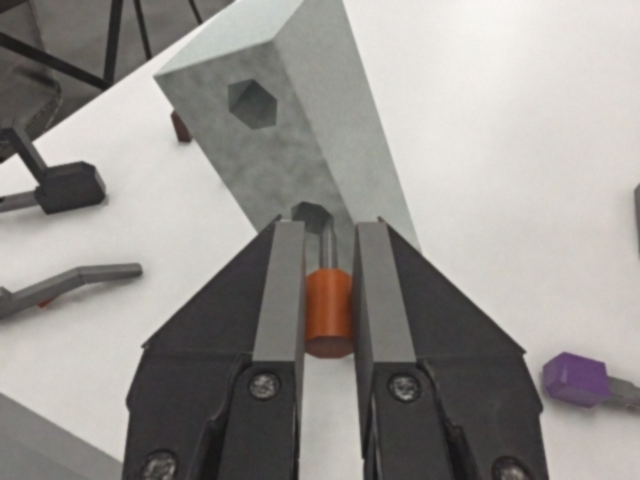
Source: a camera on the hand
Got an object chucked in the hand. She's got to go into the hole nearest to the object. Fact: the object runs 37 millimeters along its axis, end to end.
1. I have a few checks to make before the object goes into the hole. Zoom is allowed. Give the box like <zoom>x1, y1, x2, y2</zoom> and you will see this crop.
<zoom>160, 160, 450, 450</zoom>
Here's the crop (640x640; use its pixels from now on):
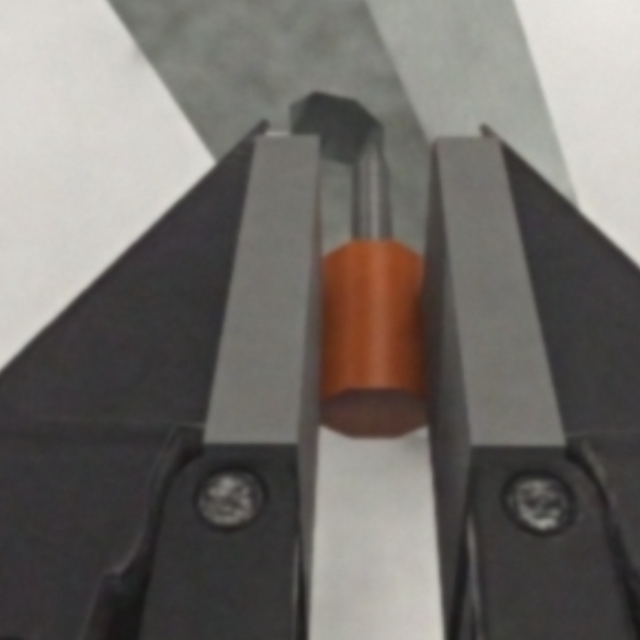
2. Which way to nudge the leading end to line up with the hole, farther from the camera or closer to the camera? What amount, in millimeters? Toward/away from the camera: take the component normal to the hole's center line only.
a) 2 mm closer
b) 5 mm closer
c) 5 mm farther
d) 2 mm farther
c
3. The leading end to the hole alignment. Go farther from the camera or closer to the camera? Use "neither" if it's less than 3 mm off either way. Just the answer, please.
farther
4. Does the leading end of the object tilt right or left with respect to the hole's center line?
left
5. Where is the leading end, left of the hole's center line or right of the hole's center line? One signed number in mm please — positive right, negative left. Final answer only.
5
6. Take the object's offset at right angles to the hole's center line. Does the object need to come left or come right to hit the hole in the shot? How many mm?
Left, 5 mm
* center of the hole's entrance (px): x=336, y=130
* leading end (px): x=370, y=144
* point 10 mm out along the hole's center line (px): x=313, y=185
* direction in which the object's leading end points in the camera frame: [0.00, -0.77, 0.64]
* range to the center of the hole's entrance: 12.4 cm
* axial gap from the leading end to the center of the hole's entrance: 4 mm
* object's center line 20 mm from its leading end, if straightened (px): x=322, y=268
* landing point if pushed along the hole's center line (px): x=379, y=121
